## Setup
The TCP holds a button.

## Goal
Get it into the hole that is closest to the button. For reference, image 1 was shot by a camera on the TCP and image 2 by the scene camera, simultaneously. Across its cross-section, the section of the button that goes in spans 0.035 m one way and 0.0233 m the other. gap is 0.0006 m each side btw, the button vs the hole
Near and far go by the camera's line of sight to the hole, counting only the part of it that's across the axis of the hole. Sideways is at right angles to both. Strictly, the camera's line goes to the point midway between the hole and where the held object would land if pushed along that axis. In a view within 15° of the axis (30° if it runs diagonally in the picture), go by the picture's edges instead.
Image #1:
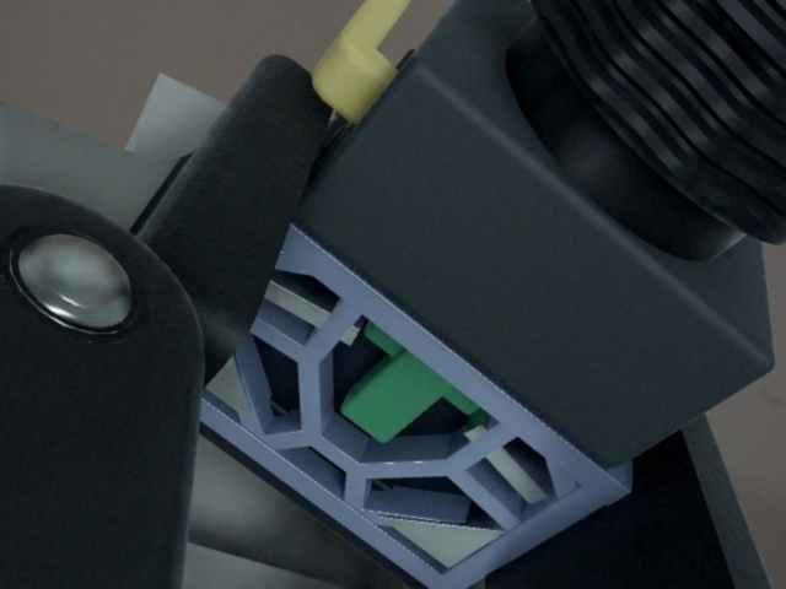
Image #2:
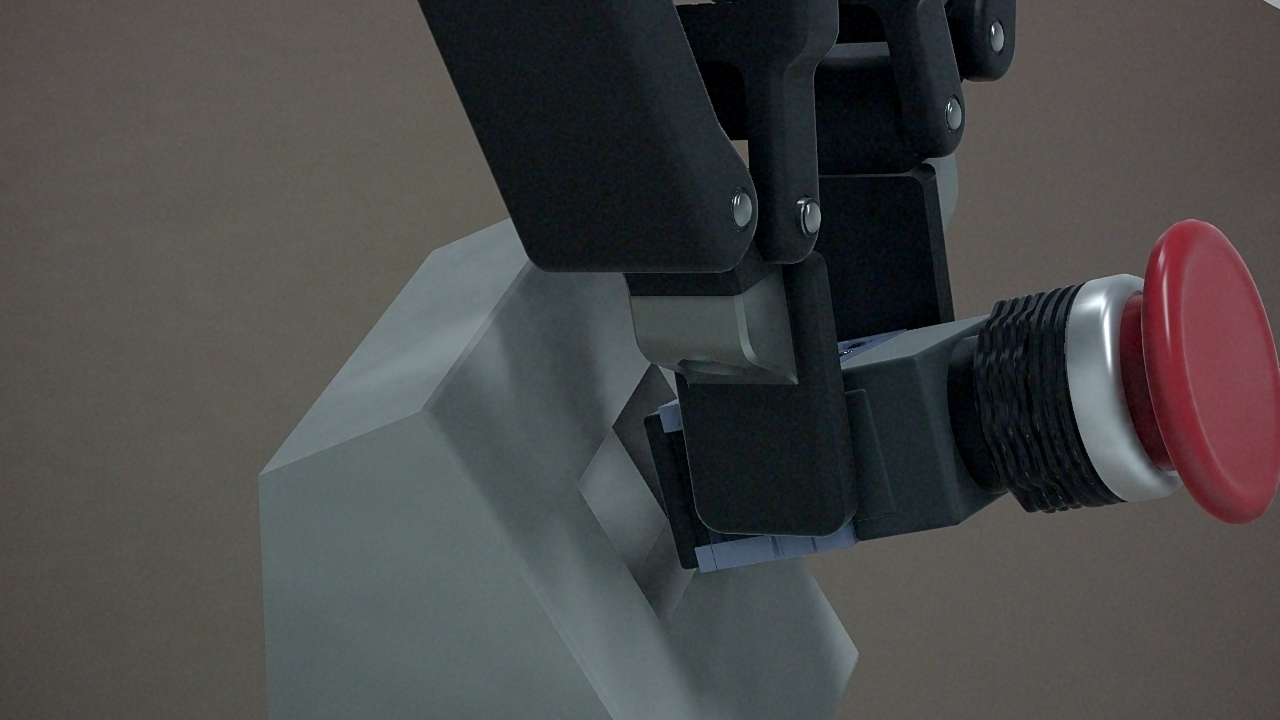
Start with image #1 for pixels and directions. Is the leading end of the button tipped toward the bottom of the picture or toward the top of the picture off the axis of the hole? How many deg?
0°
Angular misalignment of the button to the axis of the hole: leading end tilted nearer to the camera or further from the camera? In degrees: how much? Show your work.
If it were straight, the button would be seen about 36° from end-on
It's seen about 45° from end-on
Its tail end leans 45 - 36 = 9° further from the camera, so its leading end points nearer to the camera
Final answer: Nearer, 9°
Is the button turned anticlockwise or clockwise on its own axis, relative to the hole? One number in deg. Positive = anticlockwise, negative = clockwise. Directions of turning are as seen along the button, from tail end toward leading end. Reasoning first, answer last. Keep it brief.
Across its leading end, its midline runs from (179, 312) to (455, 520)
Matched to the hole, that would run from (159, 352) to (460, 476)
So it's rolled about 18° clockwise
Final answer: -18
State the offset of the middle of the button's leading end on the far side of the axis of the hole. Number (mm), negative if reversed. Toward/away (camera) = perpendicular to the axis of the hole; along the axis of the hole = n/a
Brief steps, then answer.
Image #1: leading end at (321, 419), hole at (283, 454)
Image #2: leading end at (716, 465), hole at (659, 490)
Let g be the gap along the axis, d the offset away from image #1's camera, and s the offset downward in image #1
s ≈ 0.0 mm
In image #1 it looks 5.0 mm out along the axis: 0.54 g + 0.84 d = 5.0
In image #2 it looks 8.7 mm out along the axis: 0.88 g - 0.09 d - 0.47 s = 8.7
Solving: g = 9.8 mm, d = -0.4 mm
Final answer: -0.4
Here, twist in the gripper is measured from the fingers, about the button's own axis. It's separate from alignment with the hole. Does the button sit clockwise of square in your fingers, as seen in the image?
Yes
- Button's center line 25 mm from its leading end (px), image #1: (478, 273)
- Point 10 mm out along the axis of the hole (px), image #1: (324, 416)
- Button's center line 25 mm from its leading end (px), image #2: (875, 436)
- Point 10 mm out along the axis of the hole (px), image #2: (717, 468)
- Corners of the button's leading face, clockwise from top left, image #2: (639, 417), (751, 365), (788, 510), (679, 572)
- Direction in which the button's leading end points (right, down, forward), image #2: [-0.85, 0.18, 0.49]
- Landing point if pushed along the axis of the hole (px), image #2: (658, 487)
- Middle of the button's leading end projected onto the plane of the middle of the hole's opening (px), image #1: (280, 456)
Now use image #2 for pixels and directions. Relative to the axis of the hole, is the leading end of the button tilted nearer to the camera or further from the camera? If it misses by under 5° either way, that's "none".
none
